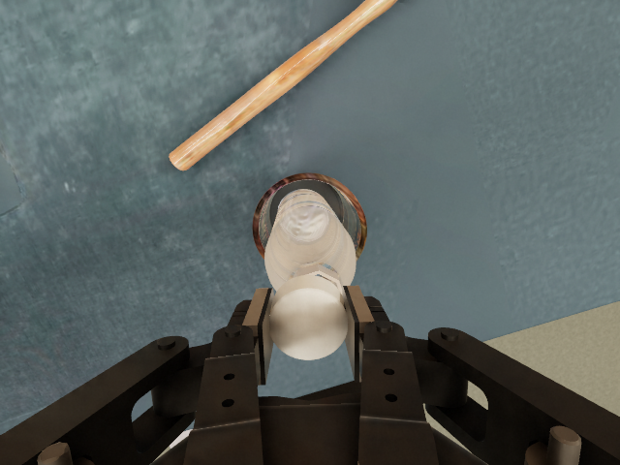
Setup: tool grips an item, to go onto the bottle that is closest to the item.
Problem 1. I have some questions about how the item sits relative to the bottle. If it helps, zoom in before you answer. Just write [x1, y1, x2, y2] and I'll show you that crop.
[230, 220, 370, 360]
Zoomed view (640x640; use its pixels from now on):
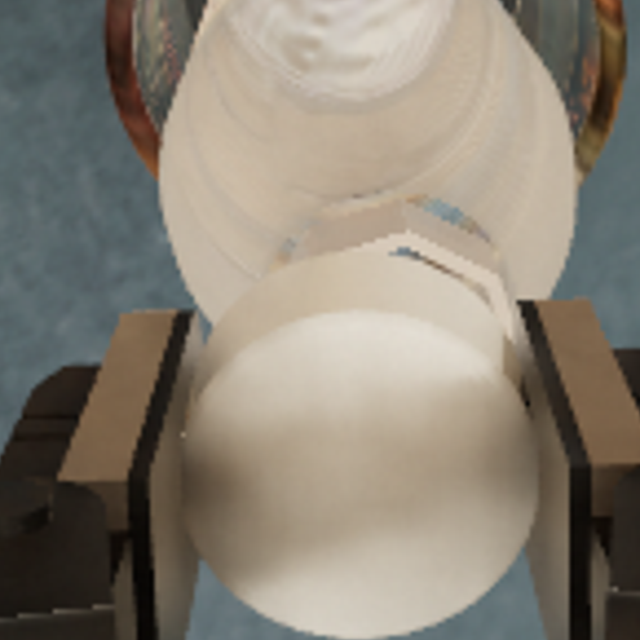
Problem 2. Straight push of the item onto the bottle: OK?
Not yet. Tilt the item's back end 3° toward the camera, pivoting on its leading end. Move the item 3.8 mm right and 2.3 mm toward the camera. Then push it straight on.
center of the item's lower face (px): (358, 407)
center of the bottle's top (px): (394, 360)
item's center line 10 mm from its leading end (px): (359, 461)
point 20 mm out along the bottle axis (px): (408, 452)
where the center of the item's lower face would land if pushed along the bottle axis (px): (356, 388)
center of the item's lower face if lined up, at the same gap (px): (397, 378)
